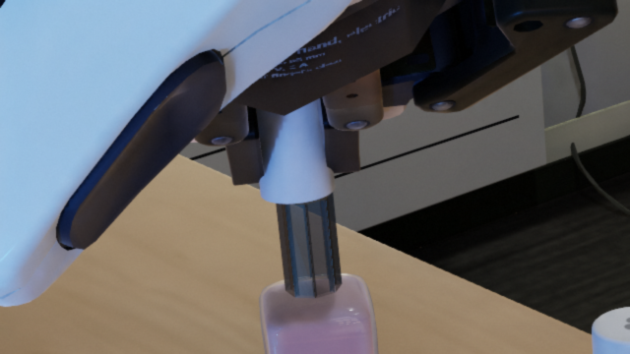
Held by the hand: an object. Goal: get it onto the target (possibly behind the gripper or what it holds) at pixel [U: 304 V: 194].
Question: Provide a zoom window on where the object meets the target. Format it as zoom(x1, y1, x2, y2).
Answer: zoom(250, 110, 390, 250)
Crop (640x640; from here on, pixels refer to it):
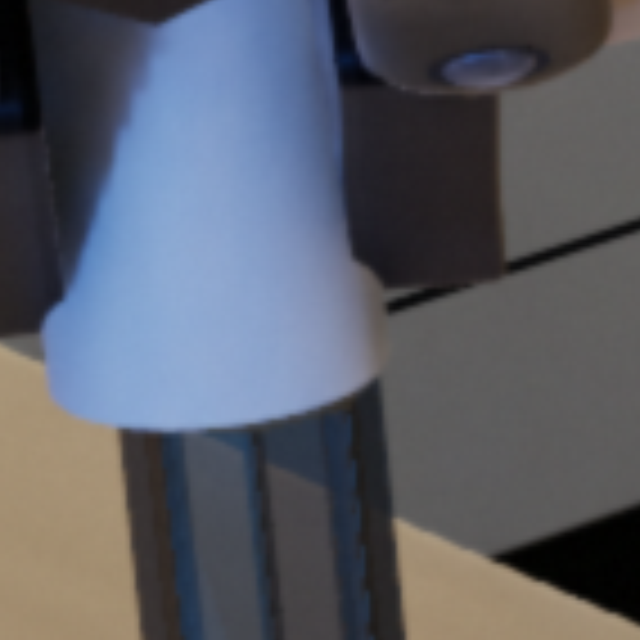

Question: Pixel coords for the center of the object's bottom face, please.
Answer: (219, 372)

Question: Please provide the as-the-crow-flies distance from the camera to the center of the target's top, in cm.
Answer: 45.5 cm

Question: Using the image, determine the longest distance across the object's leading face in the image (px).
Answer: 344 px

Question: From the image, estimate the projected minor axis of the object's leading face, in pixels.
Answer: 112 px

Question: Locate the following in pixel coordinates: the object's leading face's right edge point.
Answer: (391, 352)

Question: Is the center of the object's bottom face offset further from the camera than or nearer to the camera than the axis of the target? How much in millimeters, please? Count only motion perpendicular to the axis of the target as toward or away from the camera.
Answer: Further, 2.2 mm

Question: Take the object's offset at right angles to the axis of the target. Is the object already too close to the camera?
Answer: No

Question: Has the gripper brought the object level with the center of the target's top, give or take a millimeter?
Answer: Yes

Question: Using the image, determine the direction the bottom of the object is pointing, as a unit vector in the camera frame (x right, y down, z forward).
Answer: [0.11, 0.94, 0.32]

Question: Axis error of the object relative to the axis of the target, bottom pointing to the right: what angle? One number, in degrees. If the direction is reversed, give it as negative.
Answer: 0

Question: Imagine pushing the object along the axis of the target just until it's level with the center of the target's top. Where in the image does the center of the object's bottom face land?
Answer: (220, 375)

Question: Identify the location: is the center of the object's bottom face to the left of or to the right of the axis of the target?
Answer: Left

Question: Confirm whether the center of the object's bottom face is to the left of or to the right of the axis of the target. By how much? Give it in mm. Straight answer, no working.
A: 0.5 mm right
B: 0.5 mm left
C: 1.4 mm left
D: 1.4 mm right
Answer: C

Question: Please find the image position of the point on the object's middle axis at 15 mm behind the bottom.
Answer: (187, 96)

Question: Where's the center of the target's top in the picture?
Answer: (247, 387)
